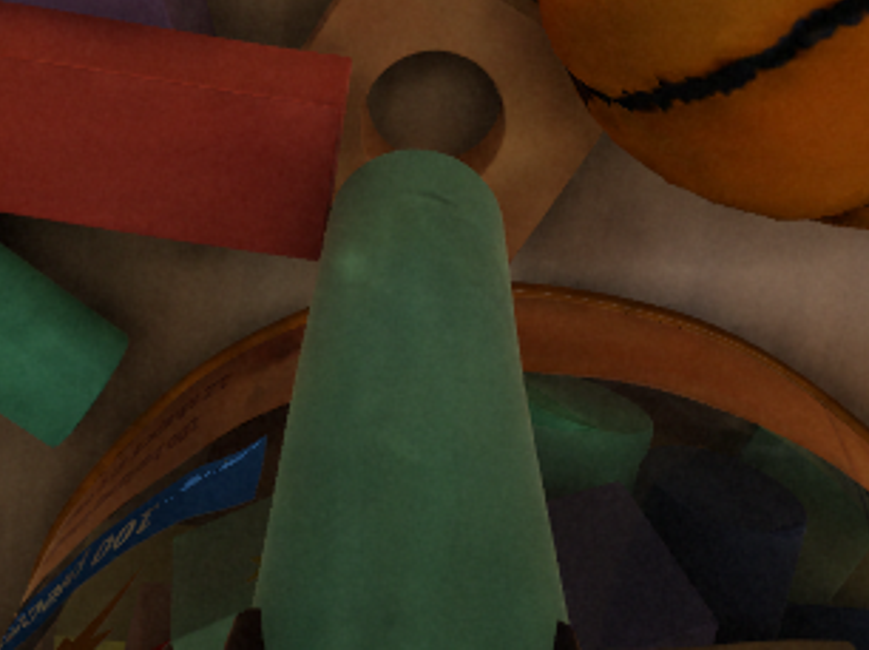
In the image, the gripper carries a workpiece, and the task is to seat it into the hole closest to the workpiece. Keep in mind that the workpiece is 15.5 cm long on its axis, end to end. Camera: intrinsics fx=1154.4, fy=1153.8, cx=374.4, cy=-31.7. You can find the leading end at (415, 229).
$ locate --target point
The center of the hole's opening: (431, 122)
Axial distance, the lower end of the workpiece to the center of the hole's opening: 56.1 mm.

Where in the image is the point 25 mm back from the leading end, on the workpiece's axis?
(414, 287)
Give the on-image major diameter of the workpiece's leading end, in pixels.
175
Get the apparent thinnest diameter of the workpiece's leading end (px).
160
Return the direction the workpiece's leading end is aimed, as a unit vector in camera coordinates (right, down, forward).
[0.04, -0.22, 0.97]
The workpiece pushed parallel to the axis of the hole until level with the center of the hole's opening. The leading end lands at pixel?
(421, 130)
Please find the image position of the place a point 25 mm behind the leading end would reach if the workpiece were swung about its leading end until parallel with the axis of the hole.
(412, 289)
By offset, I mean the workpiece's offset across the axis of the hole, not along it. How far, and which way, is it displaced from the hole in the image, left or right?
3 mm left
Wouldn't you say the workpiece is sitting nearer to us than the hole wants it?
No
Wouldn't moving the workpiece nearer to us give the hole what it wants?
Yes
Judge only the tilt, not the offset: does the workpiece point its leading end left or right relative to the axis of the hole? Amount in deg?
1 degree left
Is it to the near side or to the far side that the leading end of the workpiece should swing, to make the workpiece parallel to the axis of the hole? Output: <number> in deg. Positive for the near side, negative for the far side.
+1
